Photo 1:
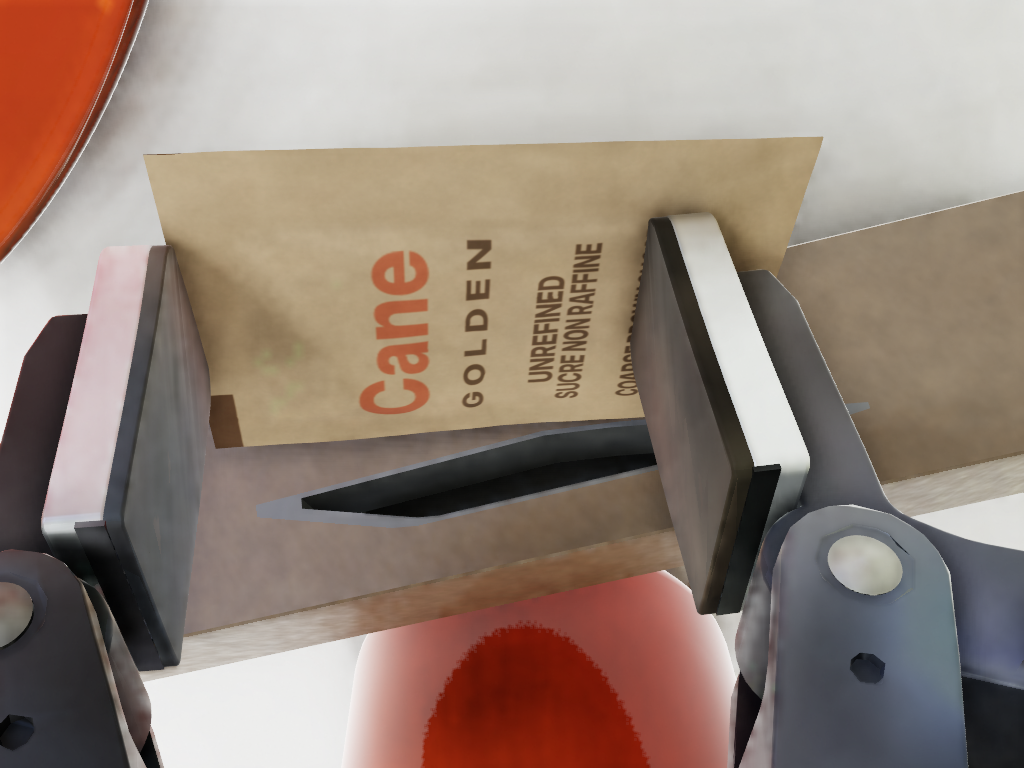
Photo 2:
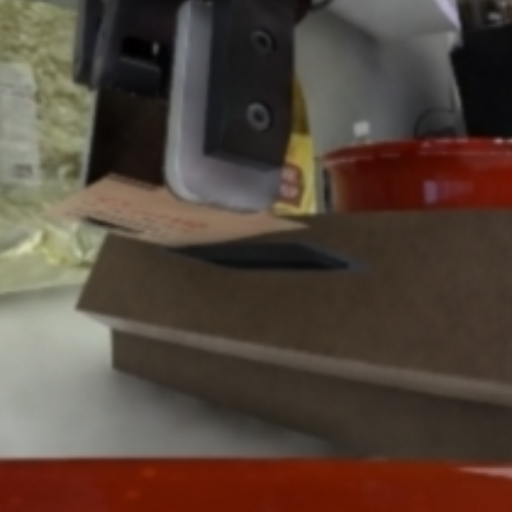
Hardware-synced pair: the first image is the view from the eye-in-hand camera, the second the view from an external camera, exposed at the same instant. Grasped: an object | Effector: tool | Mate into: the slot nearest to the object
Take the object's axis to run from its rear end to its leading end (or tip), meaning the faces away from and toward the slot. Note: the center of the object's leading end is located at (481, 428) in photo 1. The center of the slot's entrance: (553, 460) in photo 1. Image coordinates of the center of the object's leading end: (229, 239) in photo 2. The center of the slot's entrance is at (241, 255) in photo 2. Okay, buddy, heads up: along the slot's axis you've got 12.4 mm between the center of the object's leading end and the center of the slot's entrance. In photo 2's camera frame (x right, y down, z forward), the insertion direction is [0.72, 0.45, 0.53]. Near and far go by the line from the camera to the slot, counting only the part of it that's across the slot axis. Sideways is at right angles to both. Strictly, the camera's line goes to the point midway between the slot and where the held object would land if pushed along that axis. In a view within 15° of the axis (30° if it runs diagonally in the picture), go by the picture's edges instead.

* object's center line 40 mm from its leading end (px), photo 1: (494, 165)
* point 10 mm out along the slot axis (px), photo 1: (541, 433)
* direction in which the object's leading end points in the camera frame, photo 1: [-0.05, 0.66, 0.75]
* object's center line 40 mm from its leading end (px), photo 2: (76, 202)
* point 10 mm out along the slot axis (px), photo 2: (218, 238)
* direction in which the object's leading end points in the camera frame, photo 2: [0.92, 0.20, 0.34]
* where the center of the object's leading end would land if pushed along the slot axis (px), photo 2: (259, 261)
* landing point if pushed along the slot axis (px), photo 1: (500, 462)
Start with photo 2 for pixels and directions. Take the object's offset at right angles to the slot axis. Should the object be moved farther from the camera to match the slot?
Yes
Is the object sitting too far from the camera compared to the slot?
No
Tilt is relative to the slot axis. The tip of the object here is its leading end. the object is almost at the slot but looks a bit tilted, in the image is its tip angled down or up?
its tip is angled up.
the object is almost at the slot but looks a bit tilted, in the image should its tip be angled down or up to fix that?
its tip should be angled down.
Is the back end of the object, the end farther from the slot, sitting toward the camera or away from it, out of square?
Away from it
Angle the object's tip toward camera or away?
away
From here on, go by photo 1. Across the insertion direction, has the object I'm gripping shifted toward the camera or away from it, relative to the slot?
It has shifted away from the camera.
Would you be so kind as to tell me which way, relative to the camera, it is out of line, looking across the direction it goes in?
Away from the camera
